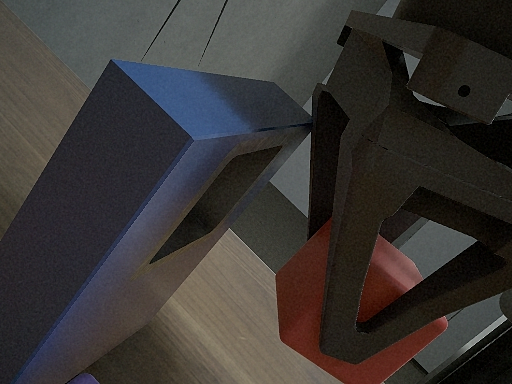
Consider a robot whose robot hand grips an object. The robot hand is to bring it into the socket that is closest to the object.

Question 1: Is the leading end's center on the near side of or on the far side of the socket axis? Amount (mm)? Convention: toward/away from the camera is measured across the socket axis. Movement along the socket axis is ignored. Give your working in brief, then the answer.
Leading end at (311, 267), socket at (220, 200)
Gap along the axis ≈ 36.7 mm
Pushed straight in, it lands at (239, 197)
Its miss has a component of 10.5 px to the far side
Scale that way ≈ 0.54 px/mm
Offset = 10.5 / 0.54 = 19.4 mm
Answer: 19.4 mm to the far side

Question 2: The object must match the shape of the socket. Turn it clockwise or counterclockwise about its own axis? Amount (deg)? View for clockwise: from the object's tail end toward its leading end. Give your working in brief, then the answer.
Across its leading end, its midline runs from (274, 303) to (350, 228)
Matched to the socket, that would run from (274, 301) to (351, 230)
So it's rolled about 4° clockwise
Answer: 4 deg counterclockwise

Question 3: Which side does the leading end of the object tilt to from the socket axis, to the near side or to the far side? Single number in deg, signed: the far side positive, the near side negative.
-24

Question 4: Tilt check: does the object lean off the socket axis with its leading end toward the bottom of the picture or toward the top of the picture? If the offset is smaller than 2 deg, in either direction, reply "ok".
Down
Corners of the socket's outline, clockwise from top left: (233, 156), (285, 144), (212, 231), (145, 266)
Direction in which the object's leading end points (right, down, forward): [-0.77, -0.59, -0.25]
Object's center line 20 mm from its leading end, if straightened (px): (352, 307)
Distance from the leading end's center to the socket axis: 20.2 mm
